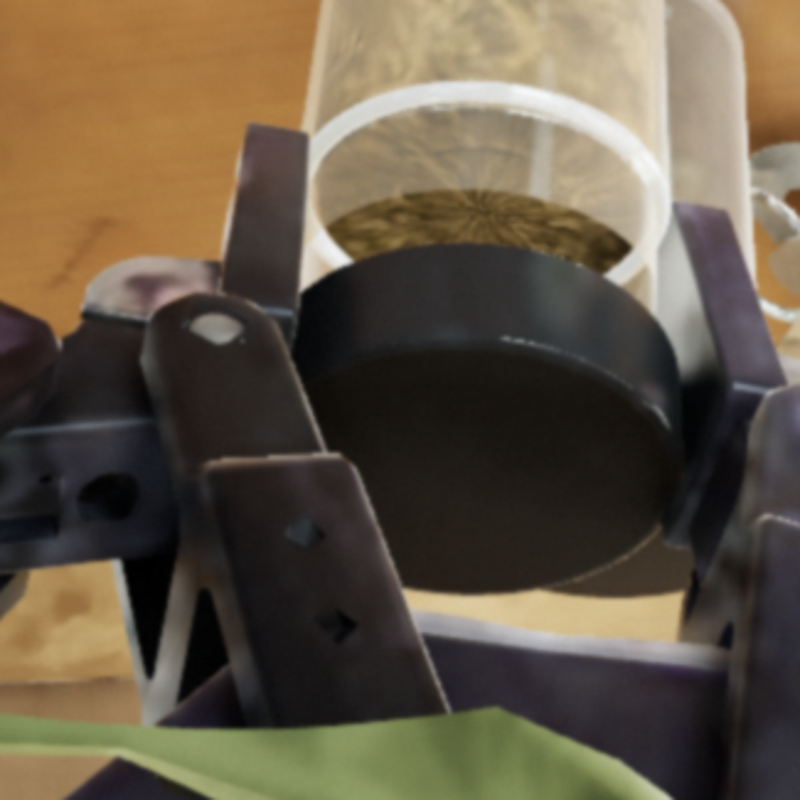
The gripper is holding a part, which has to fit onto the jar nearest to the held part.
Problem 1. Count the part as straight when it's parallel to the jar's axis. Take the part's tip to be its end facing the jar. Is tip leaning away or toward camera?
away

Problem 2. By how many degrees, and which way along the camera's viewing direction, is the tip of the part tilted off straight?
8° away from the camera

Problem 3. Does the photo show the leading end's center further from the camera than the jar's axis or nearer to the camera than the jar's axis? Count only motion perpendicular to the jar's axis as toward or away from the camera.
Further

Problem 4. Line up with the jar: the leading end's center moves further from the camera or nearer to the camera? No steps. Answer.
Nearer

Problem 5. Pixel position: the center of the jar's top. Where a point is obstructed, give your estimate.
(480, 221)

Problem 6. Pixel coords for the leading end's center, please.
(471, 384)

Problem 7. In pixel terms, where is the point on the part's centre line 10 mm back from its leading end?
(467, 460)

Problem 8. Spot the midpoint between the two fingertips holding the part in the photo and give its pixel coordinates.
(475, 230)

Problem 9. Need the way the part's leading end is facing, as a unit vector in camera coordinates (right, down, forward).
[0.00, -0.71, 0.70]

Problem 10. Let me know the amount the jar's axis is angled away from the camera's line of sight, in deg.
54

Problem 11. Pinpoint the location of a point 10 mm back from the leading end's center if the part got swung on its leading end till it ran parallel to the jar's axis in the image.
(465, 468)

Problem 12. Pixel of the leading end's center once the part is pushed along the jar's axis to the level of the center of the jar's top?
(480, 231)

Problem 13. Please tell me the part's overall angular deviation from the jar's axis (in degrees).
8
